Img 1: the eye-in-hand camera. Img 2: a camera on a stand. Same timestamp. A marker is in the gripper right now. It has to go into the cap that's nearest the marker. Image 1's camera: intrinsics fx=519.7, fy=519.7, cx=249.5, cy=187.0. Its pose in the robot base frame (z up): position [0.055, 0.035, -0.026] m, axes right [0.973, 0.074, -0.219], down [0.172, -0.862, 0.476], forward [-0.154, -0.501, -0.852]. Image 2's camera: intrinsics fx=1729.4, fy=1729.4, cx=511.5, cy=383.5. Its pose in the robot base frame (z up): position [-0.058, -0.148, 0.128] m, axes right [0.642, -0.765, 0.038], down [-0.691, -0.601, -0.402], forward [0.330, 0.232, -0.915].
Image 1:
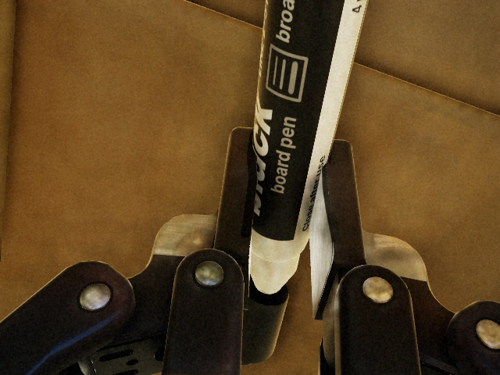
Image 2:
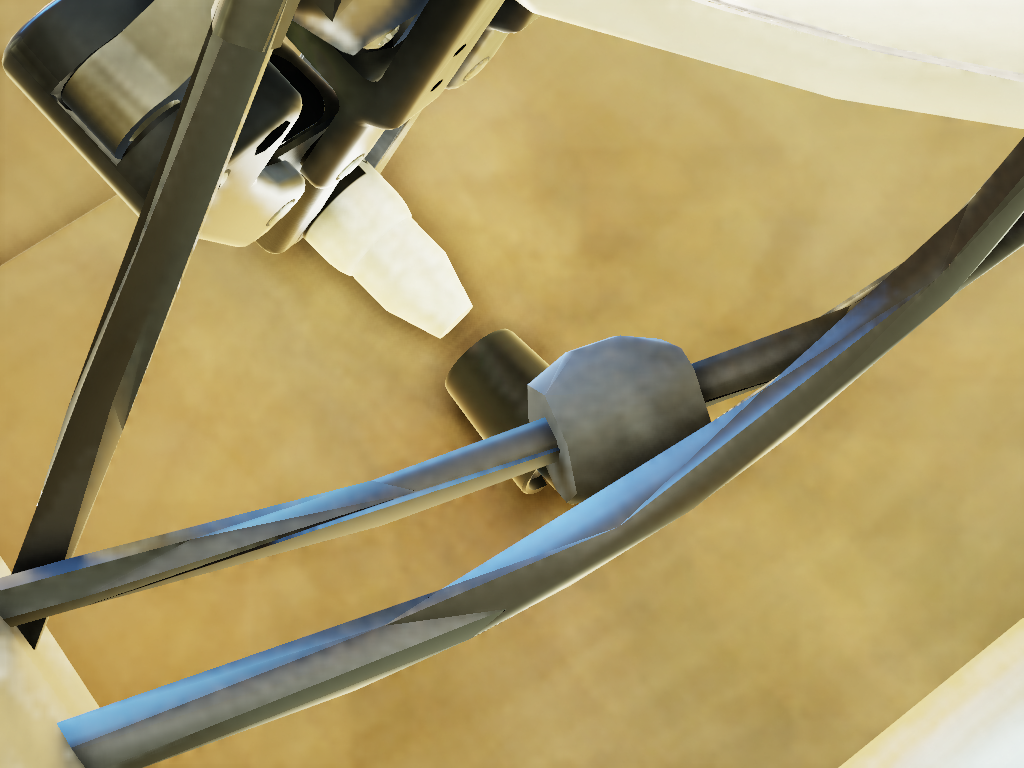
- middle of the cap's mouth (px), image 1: (264, 288)
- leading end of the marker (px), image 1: (268, 282)
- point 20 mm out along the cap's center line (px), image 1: (283, 237)
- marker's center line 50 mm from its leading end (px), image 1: (290, 149)
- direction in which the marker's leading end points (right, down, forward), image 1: [-0.08, 0.72, 0.68]
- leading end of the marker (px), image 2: (456, 322)
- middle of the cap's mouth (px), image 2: (479, 360)
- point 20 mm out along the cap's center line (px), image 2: (407, 281)
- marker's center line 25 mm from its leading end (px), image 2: (355, 220)
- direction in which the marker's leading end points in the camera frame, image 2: [0.70, 0.71, -0.04]
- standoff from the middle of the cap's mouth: 6.5 mm
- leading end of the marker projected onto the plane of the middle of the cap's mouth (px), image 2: (479, 348)
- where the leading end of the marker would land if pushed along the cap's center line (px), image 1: (262, 298)
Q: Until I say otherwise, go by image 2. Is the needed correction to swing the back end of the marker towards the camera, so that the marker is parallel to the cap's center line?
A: no
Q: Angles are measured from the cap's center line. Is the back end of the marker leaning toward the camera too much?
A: Yes
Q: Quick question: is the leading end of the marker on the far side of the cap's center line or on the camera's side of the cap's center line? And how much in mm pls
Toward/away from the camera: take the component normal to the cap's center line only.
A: camera's side, 4.4 mm
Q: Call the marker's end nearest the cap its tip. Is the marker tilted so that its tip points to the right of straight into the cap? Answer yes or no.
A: yes
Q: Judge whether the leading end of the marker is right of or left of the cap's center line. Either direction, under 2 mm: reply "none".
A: none
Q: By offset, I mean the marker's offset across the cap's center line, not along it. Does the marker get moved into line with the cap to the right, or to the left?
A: left
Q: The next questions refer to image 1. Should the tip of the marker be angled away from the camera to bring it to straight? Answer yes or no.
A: no
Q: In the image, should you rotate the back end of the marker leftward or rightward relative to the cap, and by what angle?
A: Rightward, 6°
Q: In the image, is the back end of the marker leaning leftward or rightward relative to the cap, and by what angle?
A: Leftward, 6°
